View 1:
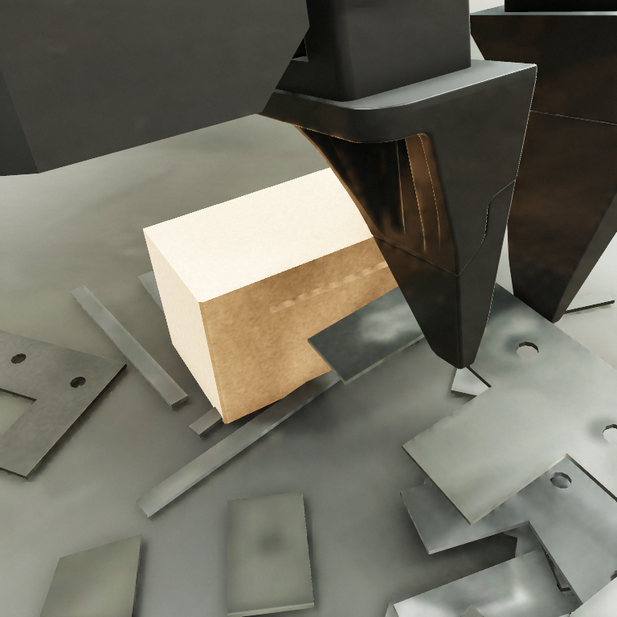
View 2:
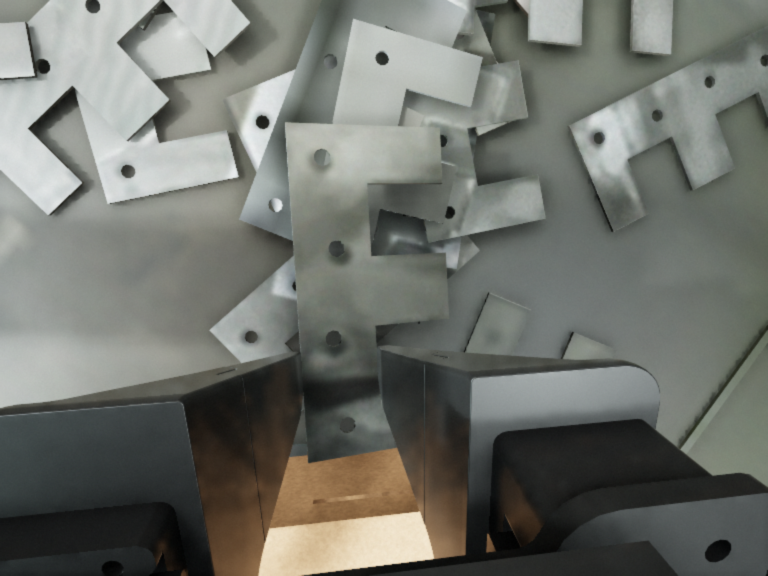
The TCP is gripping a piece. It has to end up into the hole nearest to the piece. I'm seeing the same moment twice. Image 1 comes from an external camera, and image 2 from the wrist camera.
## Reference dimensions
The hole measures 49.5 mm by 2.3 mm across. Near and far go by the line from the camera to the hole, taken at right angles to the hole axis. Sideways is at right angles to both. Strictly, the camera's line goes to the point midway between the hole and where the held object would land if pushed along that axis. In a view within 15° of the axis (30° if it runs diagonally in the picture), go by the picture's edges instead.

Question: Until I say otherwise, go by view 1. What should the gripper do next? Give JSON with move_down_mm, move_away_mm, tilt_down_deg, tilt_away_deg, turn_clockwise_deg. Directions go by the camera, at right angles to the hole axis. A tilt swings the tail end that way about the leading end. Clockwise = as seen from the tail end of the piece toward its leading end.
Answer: {"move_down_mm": 4.0, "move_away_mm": 4.4, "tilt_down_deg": -1, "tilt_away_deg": -2, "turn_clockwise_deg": 9}
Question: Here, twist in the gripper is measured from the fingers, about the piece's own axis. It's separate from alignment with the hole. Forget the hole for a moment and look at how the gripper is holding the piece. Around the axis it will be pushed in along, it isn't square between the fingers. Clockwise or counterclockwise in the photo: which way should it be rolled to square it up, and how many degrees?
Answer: clockwise, 9.5 degrees
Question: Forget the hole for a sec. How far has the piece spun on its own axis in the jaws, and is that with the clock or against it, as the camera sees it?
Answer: 9.5 degrees against the clock
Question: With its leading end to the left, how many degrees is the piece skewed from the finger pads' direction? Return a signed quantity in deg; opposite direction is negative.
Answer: 0.2
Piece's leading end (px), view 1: (384, 296)
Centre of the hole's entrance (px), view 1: (344, 280)
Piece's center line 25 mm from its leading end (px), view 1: (445, 350)
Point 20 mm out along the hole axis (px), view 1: (384, 316)
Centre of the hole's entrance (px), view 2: (386, 493)
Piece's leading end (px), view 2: (384, 448)
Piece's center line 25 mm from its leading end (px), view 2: (380, 372)
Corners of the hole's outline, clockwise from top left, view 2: (313, 499), (457, 484), (458, 488), (313, 503)
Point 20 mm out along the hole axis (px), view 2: (384, 437)
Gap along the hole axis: 1.9 cm
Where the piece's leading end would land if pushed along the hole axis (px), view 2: (387, 504)
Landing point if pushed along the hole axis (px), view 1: (345, 263)
